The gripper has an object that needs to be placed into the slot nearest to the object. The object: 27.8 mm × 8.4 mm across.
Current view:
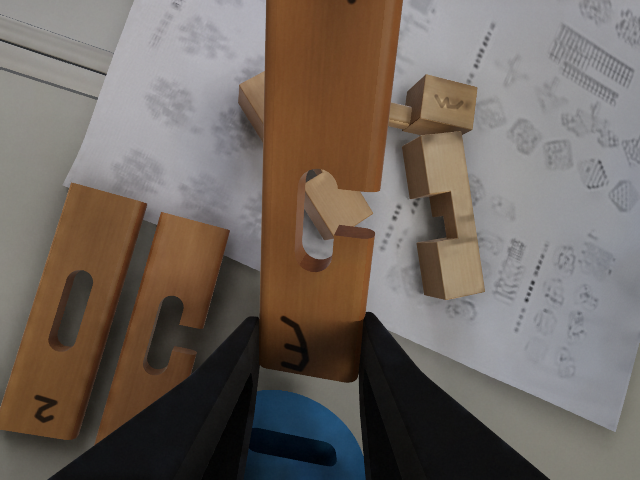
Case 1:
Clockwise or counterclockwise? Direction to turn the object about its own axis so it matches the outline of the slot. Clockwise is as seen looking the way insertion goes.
Counterclockwise

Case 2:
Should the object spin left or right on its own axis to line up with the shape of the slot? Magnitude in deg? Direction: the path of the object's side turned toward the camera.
Right, 15°

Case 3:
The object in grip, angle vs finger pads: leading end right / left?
Left

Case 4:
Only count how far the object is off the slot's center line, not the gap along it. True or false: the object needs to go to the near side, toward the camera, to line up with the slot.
False

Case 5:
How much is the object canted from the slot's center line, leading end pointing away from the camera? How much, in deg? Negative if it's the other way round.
5

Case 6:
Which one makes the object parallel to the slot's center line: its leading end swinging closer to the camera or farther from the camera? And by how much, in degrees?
Closer, 5°

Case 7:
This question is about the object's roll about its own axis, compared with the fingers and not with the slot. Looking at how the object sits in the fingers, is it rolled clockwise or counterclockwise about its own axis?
Clockwise

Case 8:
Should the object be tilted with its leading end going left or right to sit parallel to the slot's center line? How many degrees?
Left, 15°
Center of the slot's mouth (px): (292, 446)
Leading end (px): (308, 365)
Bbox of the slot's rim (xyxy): [245, 428, 336, 465]
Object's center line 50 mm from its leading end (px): (320, 189)
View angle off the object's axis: 53°
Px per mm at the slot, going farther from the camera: 2.6
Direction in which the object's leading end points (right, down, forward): [-0.07, 0.94, 0.34]

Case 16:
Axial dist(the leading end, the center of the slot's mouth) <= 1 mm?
No
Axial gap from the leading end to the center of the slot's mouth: 29 mm
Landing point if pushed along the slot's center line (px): (276, 443)
